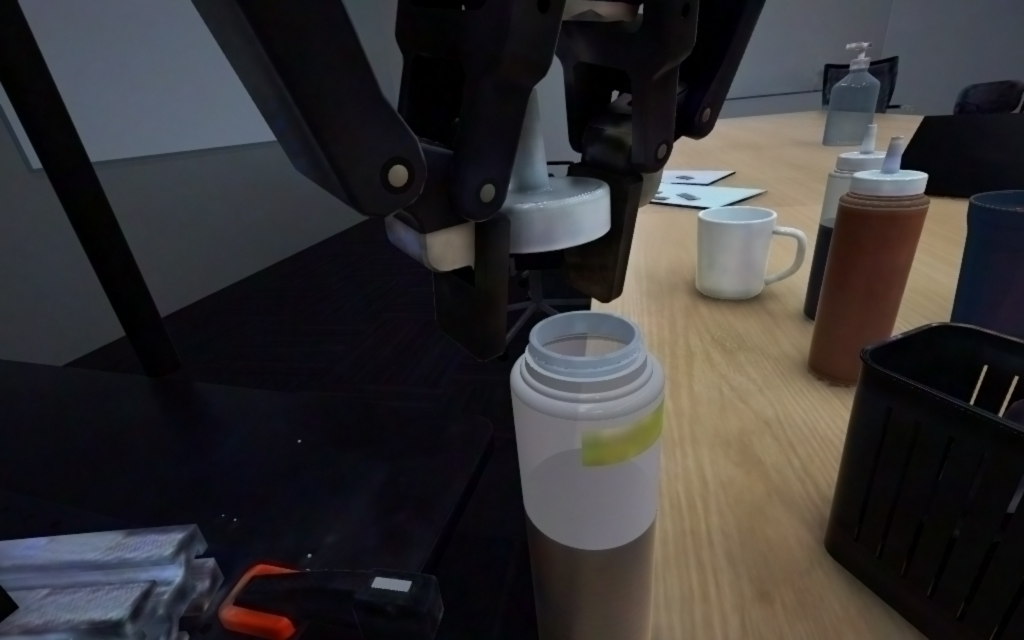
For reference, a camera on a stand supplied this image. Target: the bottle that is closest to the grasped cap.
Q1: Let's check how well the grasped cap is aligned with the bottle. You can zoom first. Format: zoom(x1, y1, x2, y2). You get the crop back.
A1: zoom(330, 0, 810, 480)
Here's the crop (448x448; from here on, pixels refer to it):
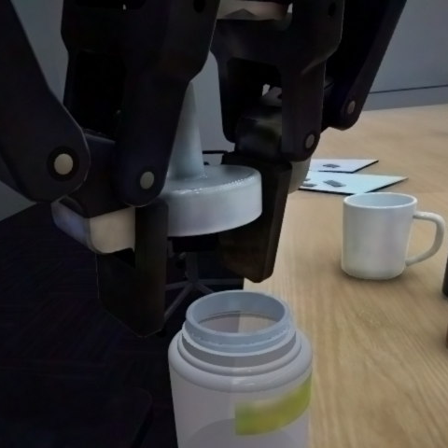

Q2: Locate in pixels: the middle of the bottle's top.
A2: (237, 310)

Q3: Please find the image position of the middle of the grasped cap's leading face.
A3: (189, 215)

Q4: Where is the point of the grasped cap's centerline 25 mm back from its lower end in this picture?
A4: (182, 119)

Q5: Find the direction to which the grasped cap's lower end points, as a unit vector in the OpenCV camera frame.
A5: [0.10, 0.90, 0.42]

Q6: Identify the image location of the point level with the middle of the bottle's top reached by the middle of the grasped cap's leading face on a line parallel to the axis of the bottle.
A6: (197, 323)

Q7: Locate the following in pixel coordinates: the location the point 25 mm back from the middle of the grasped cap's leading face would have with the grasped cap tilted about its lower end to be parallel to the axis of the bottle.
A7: (182, 119)

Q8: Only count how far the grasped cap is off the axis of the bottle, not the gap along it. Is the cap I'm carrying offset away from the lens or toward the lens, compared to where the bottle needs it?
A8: It's offset toward the lens.

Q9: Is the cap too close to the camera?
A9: Yes.
